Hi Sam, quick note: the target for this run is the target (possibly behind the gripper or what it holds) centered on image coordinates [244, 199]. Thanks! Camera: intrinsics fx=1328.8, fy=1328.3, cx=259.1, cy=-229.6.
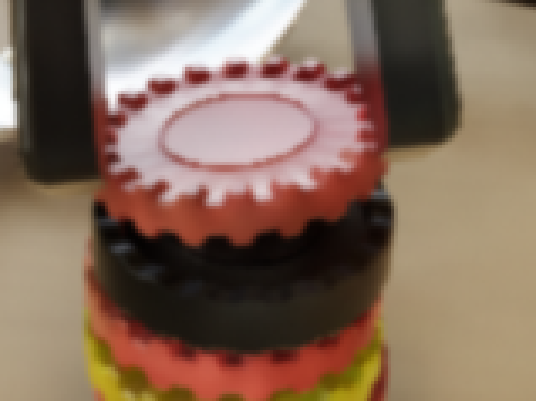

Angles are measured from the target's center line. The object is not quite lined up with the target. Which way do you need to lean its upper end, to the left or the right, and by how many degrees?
To the right, 7.5°

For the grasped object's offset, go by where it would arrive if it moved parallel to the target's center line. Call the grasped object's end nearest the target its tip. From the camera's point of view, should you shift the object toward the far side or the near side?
The near side

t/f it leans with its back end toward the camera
false

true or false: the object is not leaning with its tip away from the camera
true
